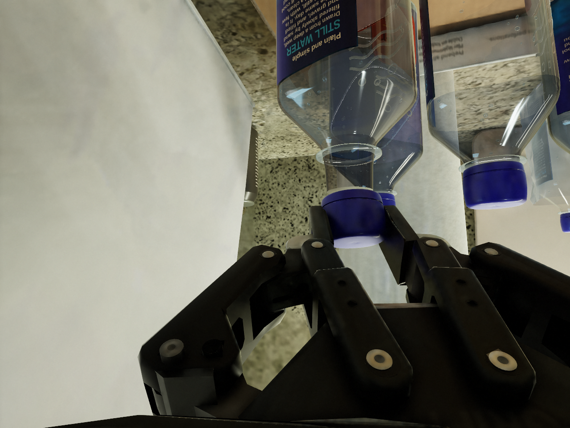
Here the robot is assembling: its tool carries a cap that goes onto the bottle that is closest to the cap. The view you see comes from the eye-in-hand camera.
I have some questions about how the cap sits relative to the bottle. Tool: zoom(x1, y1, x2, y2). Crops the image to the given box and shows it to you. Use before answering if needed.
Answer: zoom(300, 170, 400, 270)
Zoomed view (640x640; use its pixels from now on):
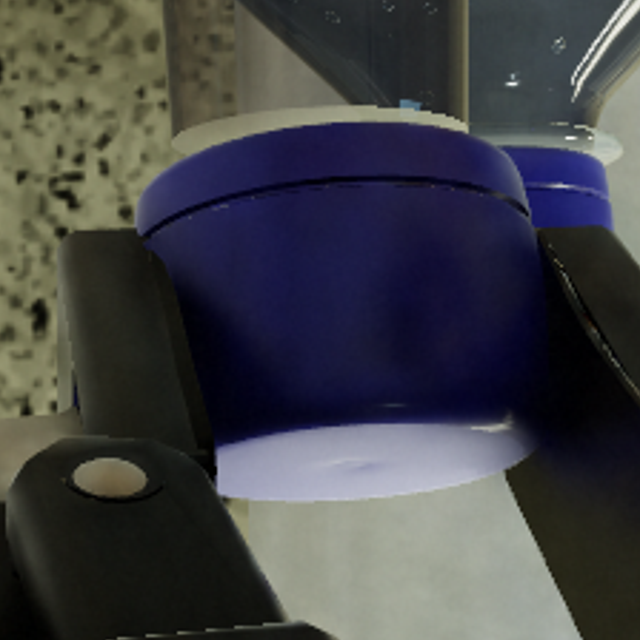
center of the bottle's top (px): (318, 139)
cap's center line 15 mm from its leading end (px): (340, 376)
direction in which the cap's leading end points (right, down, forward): [-0.02, -0.95, 0.31]
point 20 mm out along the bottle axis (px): (327, 392)
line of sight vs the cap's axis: 70.3 degrees
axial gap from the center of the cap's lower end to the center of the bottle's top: 4.5 mm
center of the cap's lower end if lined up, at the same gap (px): (320, 195)
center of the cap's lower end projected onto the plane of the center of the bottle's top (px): (321, 132)
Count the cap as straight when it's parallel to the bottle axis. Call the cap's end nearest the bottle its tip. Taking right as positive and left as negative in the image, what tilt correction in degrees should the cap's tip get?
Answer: 2.8°
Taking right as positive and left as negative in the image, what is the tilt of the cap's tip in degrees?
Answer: -2.8°
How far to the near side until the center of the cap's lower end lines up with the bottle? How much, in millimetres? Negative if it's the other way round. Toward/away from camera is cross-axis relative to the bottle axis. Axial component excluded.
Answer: -2.7
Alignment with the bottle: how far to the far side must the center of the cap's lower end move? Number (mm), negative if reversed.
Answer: 2.7
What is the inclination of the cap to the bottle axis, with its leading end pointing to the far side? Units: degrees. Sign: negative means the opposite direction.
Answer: 9.4
